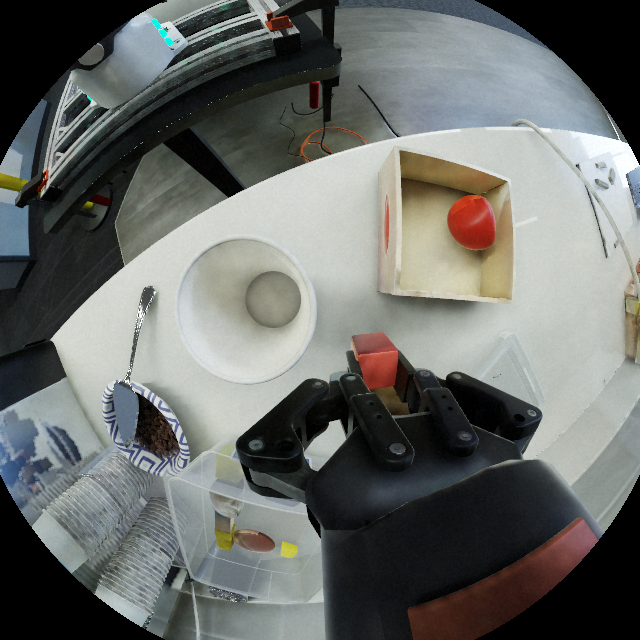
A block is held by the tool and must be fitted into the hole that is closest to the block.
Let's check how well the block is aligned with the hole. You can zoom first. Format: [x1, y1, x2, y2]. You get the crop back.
[250, 280, 450, 480]
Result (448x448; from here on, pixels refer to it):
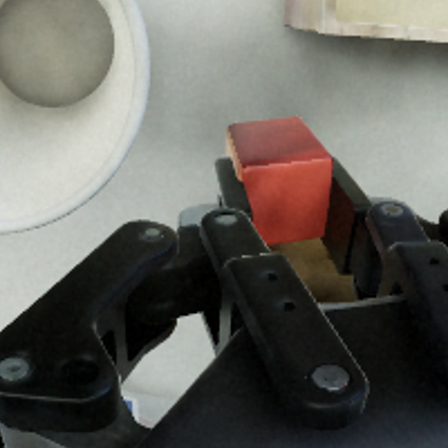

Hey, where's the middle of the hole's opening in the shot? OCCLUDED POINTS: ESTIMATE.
(340, 243)

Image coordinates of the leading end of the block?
(273, 217)

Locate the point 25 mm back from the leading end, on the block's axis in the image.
(275, 145)

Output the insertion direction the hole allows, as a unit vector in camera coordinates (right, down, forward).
[-0.02, 0.99, 0.16]

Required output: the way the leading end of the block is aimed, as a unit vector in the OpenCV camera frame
[0.06, 0.96, 0.27]

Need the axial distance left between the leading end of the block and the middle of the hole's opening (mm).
11.4 mm

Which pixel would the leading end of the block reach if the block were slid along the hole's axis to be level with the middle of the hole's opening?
(270, 249)

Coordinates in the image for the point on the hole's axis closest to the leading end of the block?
(344, 212)

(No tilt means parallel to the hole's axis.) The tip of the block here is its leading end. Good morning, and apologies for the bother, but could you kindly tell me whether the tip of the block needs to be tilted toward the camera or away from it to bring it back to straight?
Toward

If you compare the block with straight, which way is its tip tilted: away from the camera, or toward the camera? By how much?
Away from the camera, 8 degrees

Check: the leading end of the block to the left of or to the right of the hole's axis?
Left

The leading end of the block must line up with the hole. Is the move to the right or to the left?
Right

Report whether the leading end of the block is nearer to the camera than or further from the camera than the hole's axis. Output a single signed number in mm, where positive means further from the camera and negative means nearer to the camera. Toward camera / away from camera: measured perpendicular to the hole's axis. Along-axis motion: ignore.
-10.8

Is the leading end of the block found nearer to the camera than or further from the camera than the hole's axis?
Nearer

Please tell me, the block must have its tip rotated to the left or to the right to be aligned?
To the left.

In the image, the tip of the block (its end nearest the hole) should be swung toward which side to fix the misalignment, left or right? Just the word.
left
